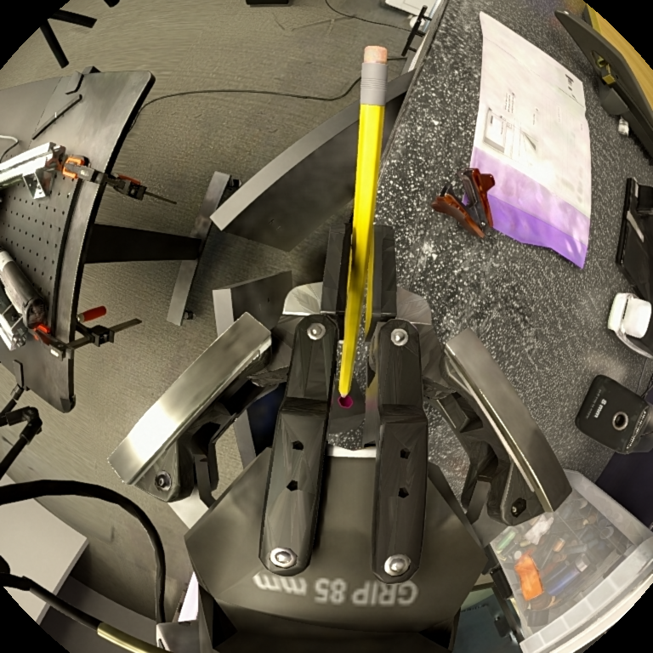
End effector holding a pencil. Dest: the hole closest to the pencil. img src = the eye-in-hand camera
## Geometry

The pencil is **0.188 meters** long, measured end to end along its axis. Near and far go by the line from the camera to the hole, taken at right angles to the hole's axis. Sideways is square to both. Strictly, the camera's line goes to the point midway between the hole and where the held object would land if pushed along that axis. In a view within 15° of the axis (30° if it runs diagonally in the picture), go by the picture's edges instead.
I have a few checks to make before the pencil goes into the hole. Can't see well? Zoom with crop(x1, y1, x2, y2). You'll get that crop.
crop(320, 340, 420, 440)
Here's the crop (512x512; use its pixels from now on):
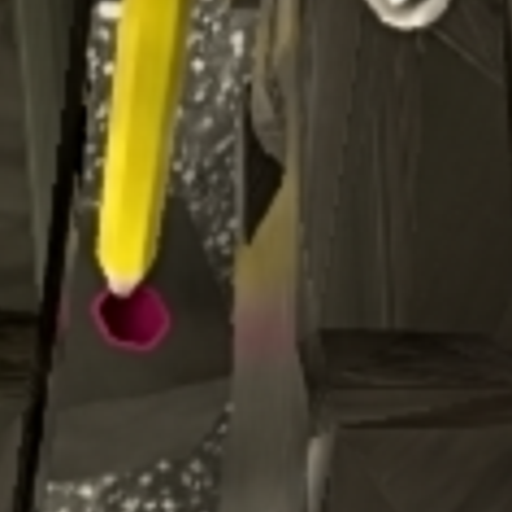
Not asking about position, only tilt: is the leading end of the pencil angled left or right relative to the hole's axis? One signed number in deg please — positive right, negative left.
11
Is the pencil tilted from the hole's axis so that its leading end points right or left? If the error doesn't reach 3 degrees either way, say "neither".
right
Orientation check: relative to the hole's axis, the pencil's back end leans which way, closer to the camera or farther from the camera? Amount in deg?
closer, 8 degrees
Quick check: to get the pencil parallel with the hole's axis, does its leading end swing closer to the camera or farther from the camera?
closer
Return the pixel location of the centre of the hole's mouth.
[131, 315]
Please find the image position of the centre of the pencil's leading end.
[120, 301]
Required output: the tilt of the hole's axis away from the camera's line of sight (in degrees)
34 degrees
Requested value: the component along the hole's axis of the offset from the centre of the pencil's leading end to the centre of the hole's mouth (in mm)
2.7 mm
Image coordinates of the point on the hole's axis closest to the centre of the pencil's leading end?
[137, 305]
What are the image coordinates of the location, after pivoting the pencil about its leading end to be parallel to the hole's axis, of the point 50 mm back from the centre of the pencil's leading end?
[252, 71]
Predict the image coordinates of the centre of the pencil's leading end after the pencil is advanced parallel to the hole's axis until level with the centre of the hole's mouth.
[114, 311]
